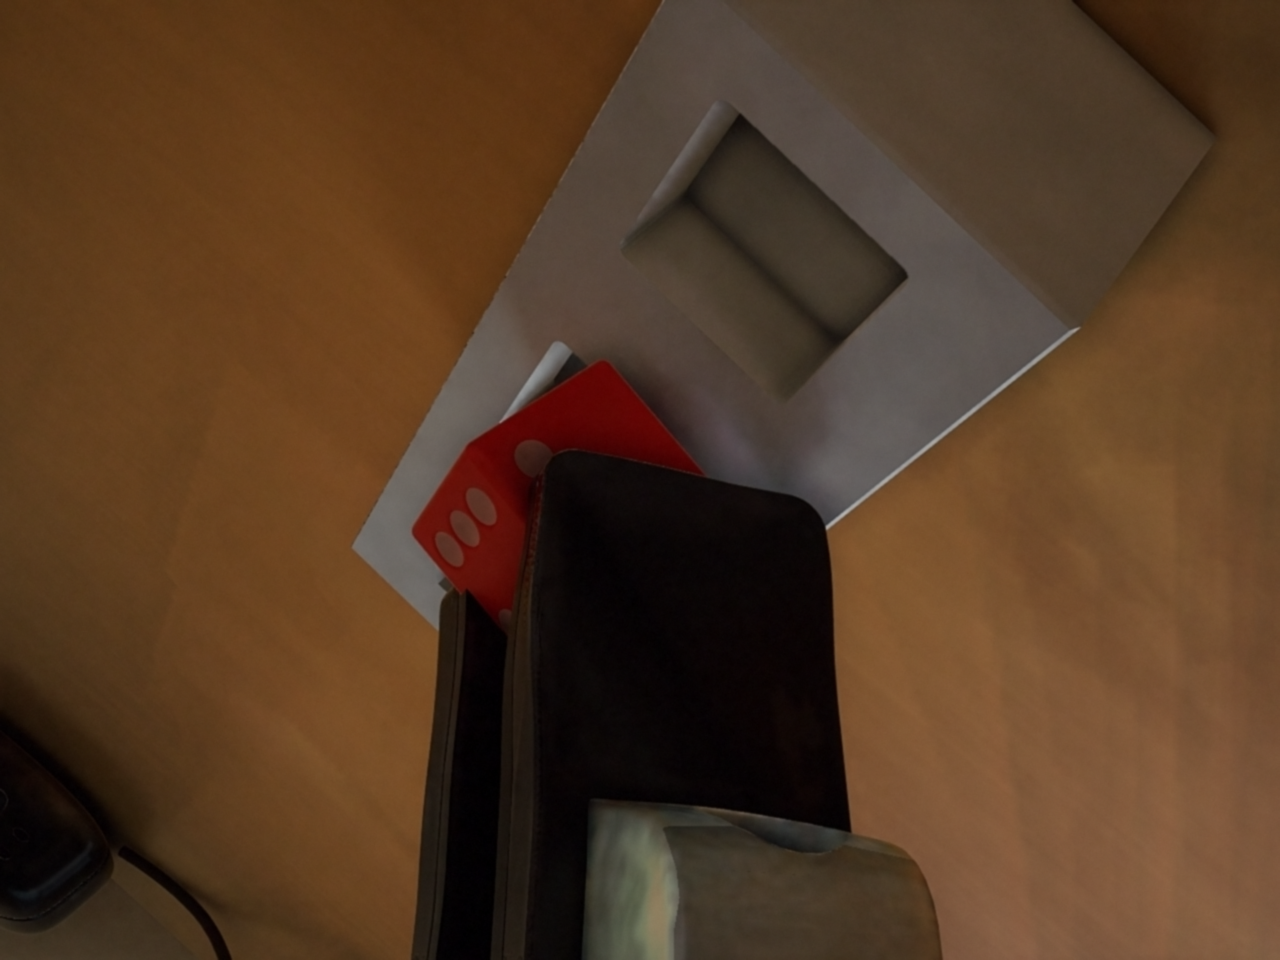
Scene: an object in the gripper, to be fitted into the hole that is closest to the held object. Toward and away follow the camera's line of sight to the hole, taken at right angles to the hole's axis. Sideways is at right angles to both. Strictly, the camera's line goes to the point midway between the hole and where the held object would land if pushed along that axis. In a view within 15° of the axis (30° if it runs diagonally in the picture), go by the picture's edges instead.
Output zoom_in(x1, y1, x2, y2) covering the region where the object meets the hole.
zoom_in(400, 110, 970, 680)
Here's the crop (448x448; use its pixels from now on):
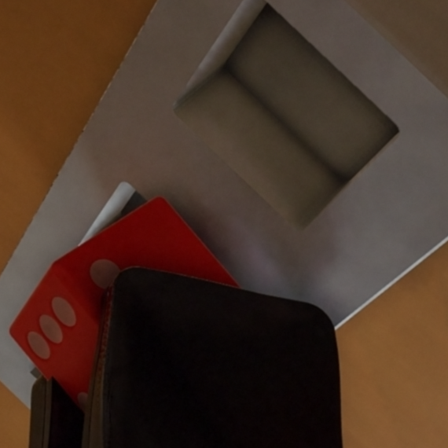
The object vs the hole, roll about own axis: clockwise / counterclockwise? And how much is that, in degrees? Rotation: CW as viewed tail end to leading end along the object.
0°
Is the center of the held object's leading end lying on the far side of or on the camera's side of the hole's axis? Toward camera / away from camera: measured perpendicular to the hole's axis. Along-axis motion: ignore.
Camera's side
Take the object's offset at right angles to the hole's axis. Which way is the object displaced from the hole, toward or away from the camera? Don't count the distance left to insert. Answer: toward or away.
toward
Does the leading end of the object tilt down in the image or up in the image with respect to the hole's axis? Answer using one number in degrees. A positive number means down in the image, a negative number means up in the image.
+7
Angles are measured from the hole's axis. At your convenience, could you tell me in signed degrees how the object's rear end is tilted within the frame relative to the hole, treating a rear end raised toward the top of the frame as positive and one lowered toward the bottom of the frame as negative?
+7°
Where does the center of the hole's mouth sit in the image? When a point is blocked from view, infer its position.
(151, 272)
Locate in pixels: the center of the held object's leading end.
(181, 284)
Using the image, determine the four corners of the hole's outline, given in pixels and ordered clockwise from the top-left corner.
(123, 178), (242, 291), (177, 356), (71, 255)
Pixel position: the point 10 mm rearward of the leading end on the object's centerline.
(112, 333)
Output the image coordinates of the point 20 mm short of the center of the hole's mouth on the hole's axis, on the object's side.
(31, 388)
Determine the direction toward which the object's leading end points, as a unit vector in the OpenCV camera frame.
[0.64, -0.48, 0.60]
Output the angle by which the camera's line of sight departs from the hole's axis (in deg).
54°
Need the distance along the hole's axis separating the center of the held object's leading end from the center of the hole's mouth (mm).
3.6 mm
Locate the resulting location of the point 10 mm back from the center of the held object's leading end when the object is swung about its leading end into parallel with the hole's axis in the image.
(121, 343)
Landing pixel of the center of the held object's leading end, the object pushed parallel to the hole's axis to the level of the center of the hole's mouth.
(200, 264)
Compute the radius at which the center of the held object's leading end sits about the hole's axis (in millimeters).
7.7 mm
